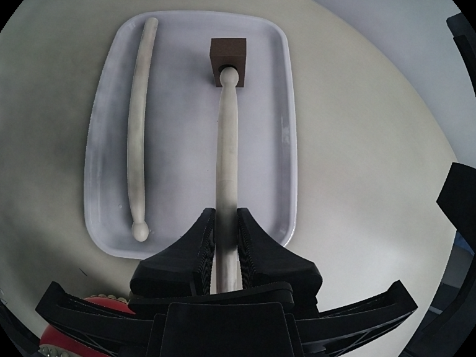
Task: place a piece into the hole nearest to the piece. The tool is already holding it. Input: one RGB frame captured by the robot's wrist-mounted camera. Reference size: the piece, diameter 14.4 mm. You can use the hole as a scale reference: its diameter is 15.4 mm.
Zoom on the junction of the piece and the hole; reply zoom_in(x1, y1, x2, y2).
zoom_in(190, 40, 290, 140)
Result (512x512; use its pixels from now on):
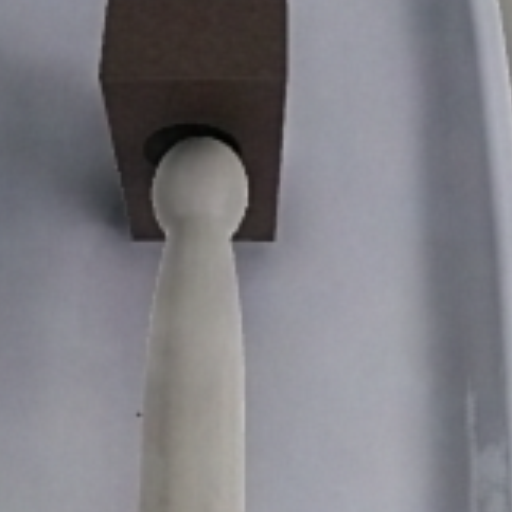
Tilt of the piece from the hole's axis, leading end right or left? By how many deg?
left, 0.2 degrees
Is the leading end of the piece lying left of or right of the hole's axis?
right
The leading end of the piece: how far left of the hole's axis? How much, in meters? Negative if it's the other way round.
-0.0015
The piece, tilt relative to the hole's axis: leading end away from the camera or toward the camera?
away
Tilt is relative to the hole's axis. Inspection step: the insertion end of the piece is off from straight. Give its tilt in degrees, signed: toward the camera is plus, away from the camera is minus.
-3.5°
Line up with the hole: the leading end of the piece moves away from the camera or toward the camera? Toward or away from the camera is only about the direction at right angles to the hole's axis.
away
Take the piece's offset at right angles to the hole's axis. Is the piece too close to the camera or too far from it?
Too close
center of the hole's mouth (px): (191, 150)
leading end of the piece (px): (201, 143)
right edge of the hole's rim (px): (240, 152)
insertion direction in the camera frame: [0.02, -1.00, 0.04]
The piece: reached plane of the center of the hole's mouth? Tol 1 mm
yes
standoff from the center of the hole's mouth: 0.0008 m
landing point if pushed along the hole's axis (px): (202, 139)
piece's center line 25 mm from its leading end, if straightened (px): (196, 281)
